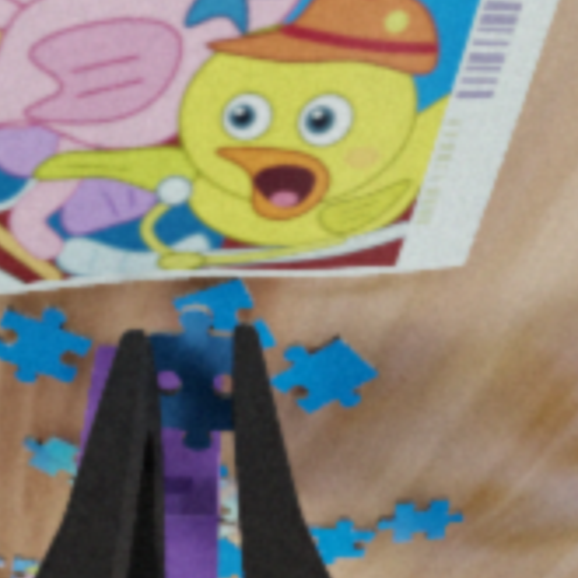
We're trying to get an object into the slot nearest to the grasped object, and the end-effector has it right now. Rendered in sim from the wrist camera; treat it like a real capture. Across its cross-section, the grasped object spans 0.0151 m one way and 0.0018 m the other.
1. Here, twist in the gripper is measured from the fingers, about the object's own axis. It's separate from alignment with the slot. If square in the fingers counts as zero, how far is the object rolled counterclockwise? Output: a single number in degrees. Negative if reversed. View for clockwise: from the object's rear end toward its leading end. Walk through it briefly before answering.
Across its leading end, its midline runs from [183, 446] to [211, 448]
Square in the fingers, that would run from [183, 446] to [211, 447]
So it's rolled about 1° clockwise
Answer: -1

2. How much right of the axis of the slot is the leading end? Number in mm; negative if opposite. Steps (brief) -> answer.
Leading end at [197, 447], slot at [146, 484]
Gap along the axis ≈ 12.1 mm
Pushed straight in, it lands at [198, 486]
Its miss has a component of 51.5 px right
Scale that way ≈ 5.26 px/mm
Offset = 51.5 / 5.26 = 9.8 mm
Answer: +9.8

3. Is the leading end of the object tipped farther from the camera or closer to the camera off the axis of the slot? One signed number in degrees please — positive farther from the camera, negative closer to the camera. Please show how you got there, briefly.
Leading end at [197, 447]
30 mm back along its center line: [196, 306]
If it were straight, that would be at [197, 325]
The difference has a component of 19.9 px farther from the camera
At about 4.45 px/mm, that's 19.9 / 4.45 = 4.5 mm
Its rear end leans asin(4.5 / 30) = 9° that way, so its leading end points closer to the camera
Answer: -9

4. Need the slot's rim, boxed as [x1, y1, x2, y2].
[100, 474, 192, 494]

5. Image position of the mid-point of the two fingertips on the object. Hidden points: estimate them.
[193, 338]

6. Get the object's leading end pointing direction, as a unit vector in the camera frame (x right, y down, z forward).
[-0.07, 0.80, 0.60]

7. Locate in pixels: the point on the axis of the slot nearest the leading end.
[142, 445]
